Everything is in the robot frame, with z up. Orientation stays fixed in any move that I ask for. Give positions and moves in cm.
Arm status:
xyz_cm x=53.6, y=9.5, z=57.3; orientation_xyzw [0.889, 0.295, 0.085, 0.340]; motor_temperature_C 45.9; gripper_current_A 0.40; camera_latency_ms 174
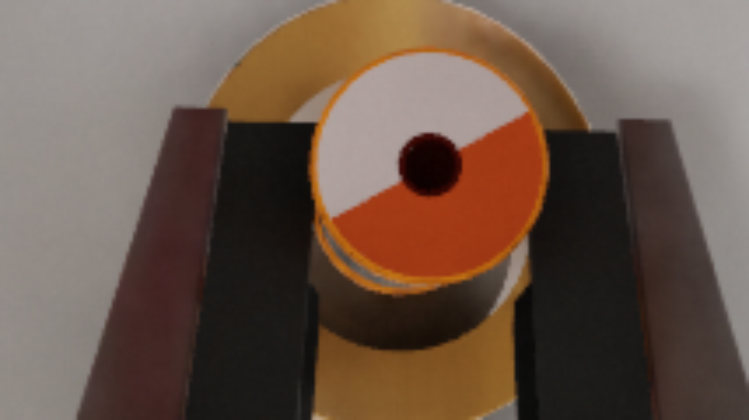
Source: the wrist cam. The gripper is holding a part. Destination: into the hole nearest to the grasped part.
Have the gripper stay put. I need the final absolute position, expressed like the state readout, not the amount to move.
x=53.6, y=9.5, z=57.3
